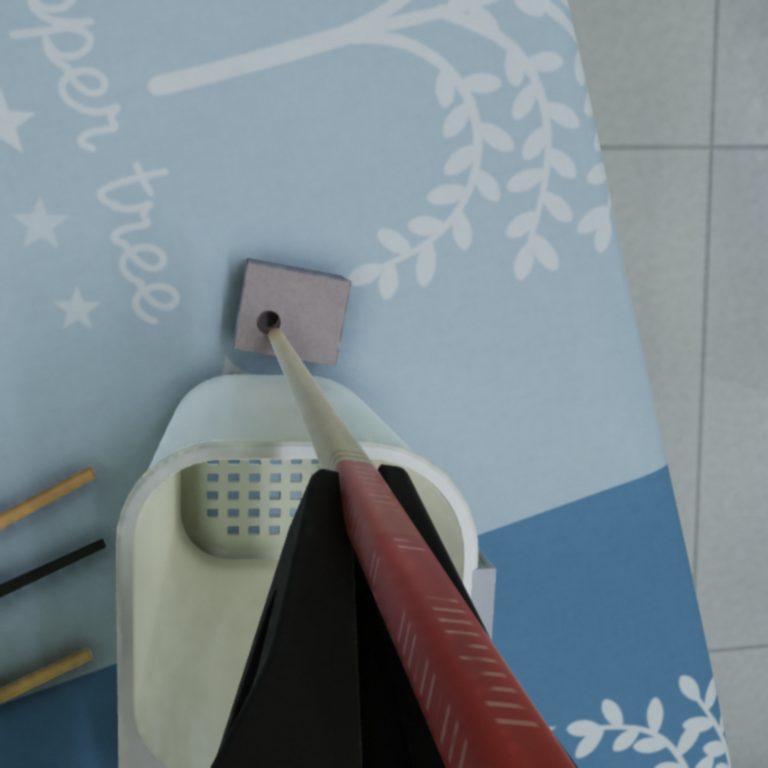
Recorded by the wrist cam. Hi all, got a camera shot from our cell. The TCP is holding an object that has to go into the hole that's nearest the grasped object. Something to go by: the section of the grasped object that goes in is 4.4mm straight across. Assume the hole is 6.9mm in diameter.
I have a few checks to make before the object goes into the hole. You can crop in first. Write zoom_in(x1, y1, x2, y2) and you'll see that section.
zoom_in(230, 280, 330, 380)
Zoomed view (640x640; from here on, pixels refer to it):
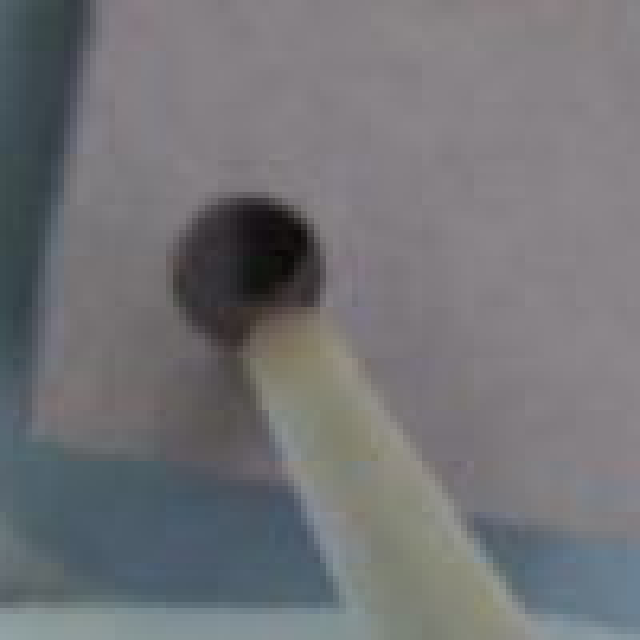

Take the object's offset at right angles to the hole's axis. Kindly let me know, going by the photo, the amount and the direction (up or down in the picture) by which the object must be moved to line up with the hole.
Up, 3 mm

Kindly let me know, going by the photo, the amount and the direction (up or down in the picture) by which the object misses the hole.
Down, 3 mm

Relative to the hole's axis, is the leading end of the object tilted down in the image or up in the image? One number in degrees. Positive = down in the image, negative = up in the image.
0

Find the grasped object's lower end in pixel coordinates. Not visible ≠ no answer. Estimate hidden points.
(291, 352)

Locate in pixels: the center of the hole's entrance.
(247, 272)

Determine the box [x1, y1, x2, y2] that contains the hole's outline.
[171, 196, 324, 347]

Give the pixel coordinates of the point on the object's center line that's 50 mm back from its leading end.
(380, 520)

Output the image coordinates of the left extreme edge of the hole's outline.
(170, 273)

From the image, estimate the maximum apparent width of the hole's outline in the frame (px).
154 px

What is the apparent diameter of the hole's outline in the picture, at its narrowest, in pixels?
151 px

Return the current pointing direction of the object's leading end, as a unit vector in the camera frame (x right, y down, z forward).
[-0.18, -0.17, 0.97]

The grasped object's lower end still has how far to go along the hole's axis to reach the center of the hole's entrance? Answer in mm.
Hard to tell when looking along the axis: roughly 0 to 15 mm. A look from the side would settle it.

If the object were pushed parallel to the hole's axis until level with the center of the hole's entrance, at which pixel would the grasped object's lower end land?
(289, 346)

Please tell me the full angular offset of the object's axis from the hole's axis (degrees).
2°
